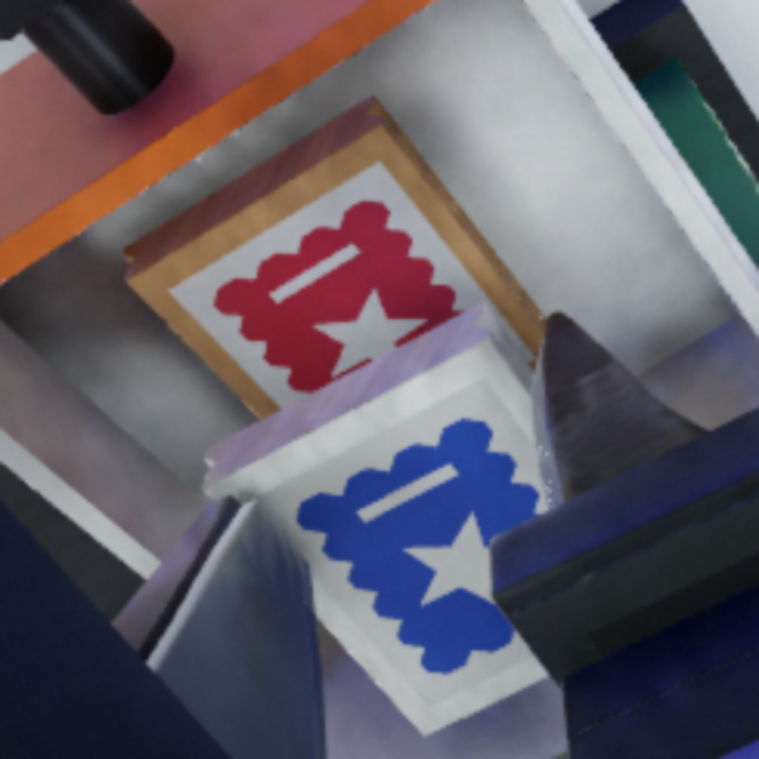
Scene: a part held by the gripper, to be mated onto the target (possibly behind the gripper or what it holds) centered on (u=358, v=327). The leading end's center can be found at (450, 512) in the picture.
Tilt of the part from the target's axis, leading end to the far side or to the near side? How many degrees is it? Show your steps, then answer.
If it were straight, the part would be seen about 46° from end-on
It's seen about 41° from end-on
Its rear end leans 46 - 41 = 5° to the near side, so its leading end points to the far side
Answer: 5 degrees to the far side

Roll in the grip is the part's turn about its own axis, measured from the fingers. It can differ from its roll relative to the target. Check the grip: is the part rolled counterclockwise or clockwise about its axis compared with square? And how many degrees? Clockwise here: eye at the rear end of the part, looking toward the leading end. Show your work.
Across its leading end, its midline runs from (318, 579) to (585, 442)
Square in the fingers, that would run from (319, 580) to (584, 441)
So it's rolled about 1° clockwise
Answer: 1 degree clockwise

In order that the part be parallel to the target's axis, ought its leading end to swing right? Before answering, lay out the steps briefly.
Leading end at (450, 512)
10 mm back along its center line: (458, 580)
If it were straight, that would be at (470, 584)
The difference has a component of 11.0 px left
At about 10.38 px/mm, that's 11.0 / 10.38 = 1.1 mm
Its rear end leans asin(1.1 / 10) = 6° that way, so its leading end points right
Answer: No

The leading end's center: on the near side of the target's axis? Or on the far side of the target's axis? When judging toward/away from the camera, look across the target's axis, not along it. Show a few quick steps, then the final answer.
Leading end at (450, 512), target at (358, 327)
Gap along the axis ≈ 22.1 mm
Pushed straight on, it lands at (410, 372)
Its miss has a component of 57.0 px to the far side
Scale that way ≈ 6.9 px/mm
Offset = 57.0 / 6.9 = 8.3 mm
Answer: Far side

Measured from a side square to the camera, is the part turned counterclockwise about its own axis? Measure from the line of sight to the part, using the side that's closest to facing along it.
Yes
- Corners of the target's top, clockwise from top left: (122, 280), (383, 123), (568, 368), (336, 503)
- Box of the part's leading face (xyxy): [203, 300, 675, 696]
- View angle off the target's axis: 40 degrees
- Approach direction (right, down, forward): [-0.24, -0.55, 0.80]
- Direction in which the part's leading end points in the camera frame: [-0.13, -0.50, 0.85]
